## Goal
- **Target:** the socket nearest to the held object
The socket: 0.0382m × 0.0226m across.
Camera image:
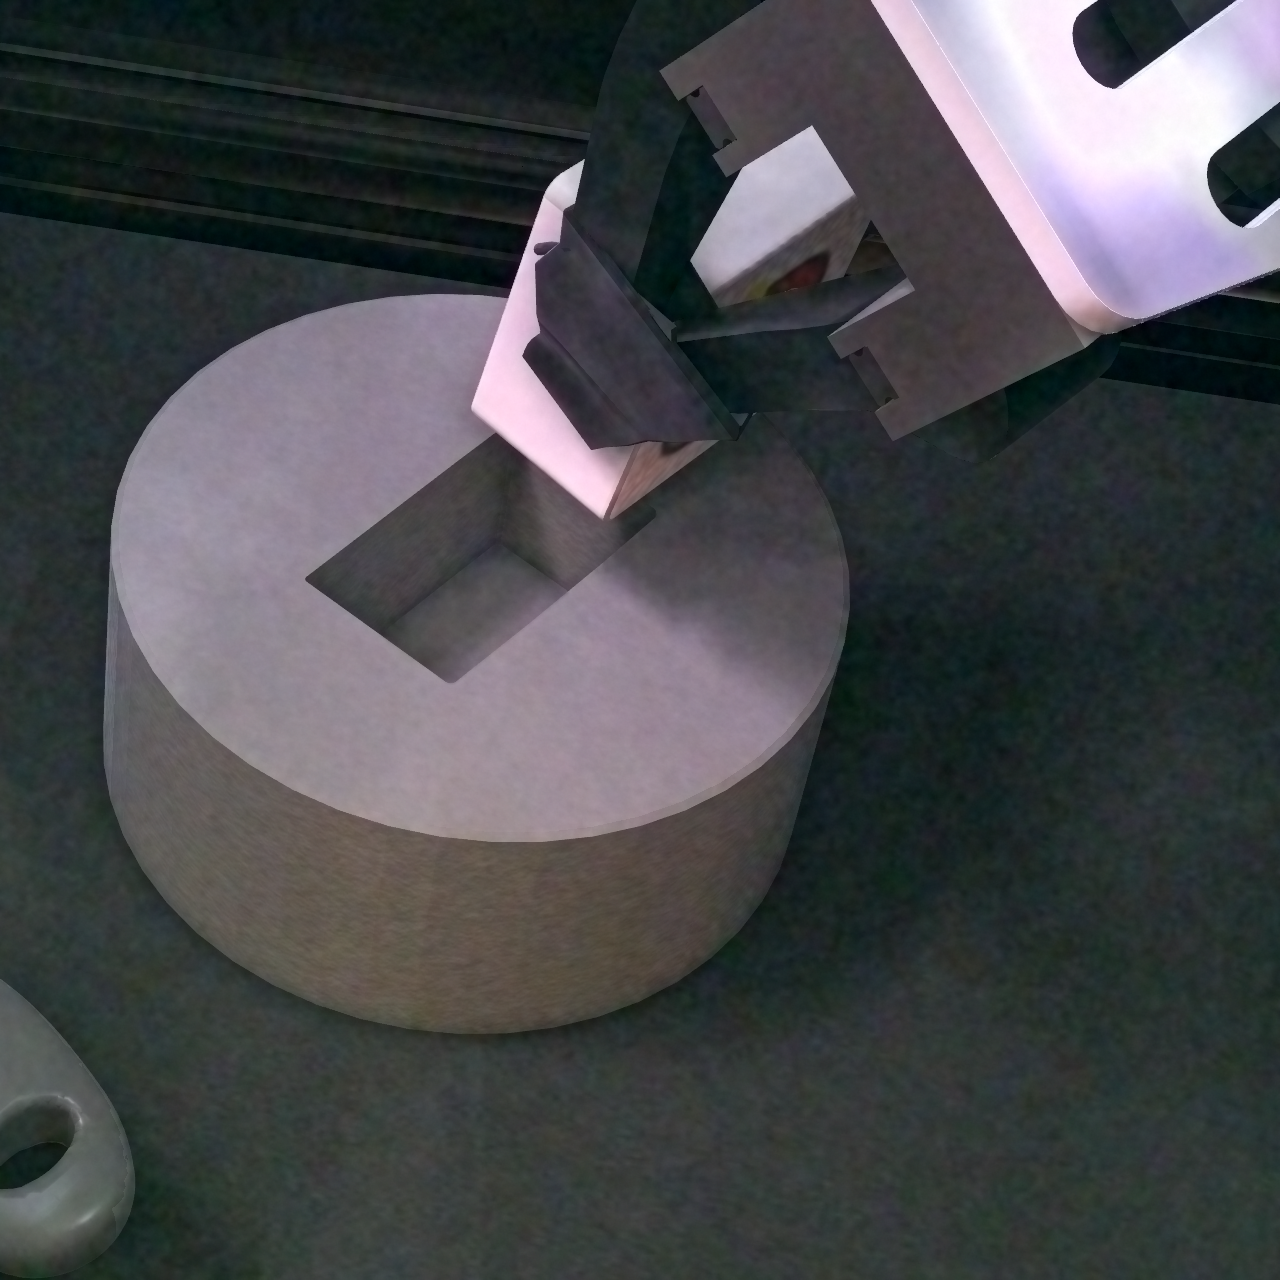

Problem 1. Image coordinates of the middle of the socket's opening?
(485, 546)
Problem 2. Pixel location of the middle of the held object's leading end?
(632, 403)
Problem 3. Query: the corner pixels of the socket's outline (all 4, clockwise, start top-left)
(303, 579), (517, 415), (662, 514), (452, 686)
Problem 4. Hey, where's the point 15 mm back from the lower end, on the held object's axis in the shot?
(669, 314)
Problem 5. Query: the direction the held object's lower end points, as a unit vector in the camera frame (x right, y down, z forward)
[-0.28, 0.62, 0.73]
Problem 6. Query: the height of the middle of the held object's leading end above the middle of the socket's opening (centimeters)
1.46
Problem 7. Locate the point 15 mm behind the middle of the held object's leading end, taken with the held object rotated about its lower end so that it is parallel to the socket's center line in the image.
(650, 309)
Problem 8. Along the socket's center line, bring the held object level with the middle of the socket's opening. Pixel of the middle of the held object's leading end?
(615, 490)
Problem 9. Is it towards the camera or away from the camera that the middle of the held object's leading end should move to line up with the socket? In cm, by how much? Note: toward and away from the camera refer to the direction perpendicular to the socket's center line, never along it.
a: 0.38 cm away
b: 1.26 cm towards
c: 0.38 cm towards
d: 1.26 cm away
b
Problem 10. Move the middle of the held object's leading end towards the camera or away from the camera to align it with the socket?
towards
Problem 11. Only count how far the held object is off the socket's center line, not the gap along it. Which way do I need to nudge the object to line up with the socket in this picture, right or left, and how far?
Left, 13.9 mm
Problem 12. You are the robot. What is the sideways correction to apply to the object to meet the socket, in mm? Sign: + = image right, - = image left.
-13.9 mm
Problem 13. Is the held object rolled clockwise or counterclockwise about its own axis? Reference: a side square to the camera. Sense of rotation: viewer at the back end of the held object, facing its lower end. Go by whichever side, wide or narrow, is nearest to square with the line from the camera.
clockwise
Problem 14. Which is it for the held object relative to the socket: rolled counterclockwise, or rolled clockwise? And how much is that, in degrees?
0.4° clockwise
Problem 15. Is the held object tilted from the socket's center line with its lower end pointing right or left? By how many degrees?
8.6° left
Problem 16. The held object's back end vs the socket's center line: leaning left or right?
right
